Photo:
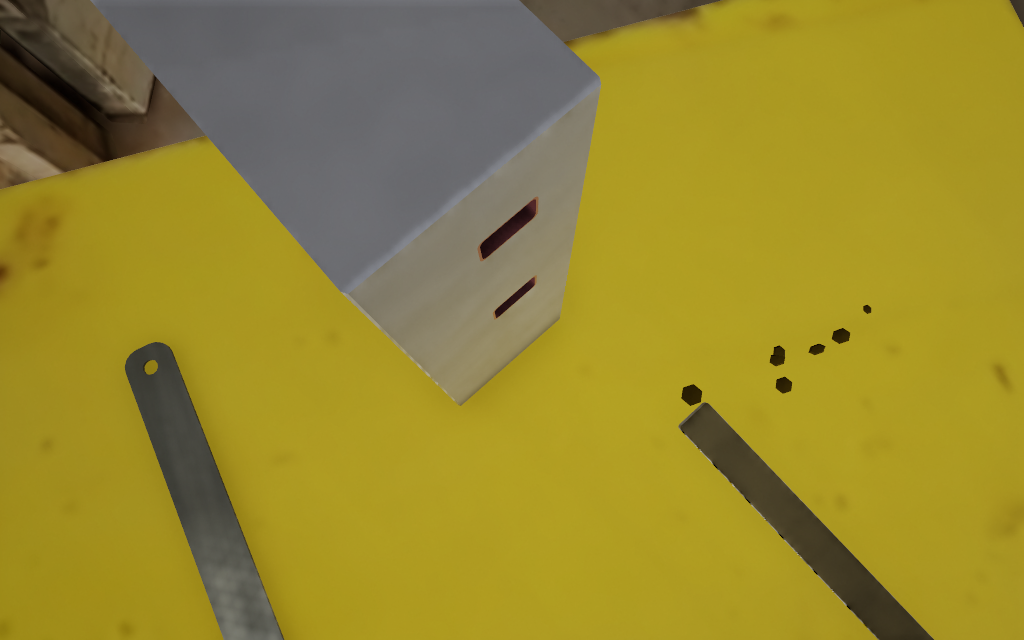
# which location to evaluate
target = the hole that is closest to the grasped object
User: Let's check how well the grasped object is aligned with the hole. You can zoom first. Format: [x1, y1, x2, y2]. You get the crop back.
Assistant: [300, 70, 860, 630]
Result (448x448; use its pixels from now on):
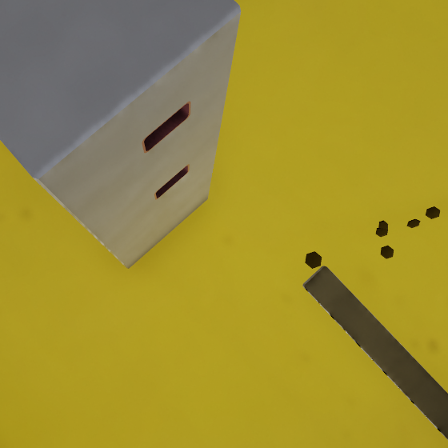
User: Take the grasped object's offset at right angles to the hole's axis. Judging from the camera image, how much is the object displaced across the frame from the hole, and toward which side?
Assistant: 8 mm toward the right
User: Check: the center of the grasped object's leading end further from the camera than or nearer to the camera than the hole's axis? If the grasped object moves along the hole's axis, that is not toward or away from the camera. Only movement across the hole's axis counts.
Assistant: nearer
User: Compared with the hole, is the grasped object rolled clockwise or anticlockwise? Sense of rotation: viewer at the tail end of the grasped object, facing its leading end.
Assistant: anticlockwise
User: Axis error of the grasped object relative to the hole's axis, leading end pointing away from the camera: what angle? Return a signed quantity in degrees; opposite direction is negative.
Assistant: -5
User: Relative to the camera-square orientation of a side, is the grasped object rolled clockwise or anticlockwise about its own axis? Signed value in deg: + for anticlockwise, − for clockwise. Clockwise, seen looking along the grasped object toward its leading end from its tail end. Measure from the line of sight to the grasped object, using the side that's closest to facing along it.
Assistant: -4
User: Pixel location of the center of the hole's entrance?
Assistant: [172, 182]
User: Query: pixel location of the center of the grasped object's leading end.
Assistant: [313, 275]
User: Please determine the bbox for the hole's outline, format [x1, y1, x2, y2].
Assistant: [155, 164, 187, 199]
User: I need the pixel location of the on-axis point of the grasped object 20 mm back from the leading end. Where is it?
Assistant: [383, 349]
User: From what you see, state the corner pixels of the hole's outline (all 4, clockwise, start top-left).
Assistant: [155, 192], [187, 164], [187, 172], [156, 199]
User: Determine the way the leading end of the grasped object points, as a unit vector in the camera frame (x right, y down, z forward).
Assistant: [-0.68, -0.73, 0.11]
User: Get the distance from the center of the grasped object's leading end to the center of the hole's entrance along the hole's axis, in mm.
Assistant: 35
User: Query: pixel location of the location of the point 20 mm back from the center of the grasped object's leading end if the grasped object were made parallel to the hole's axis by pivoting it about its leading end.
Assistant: [385, 351]
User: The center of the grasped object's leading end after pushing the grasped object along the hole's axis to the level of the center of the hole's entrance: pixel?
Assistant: [198, 154]
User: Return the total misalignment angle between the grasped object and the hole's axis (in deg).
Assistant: 5
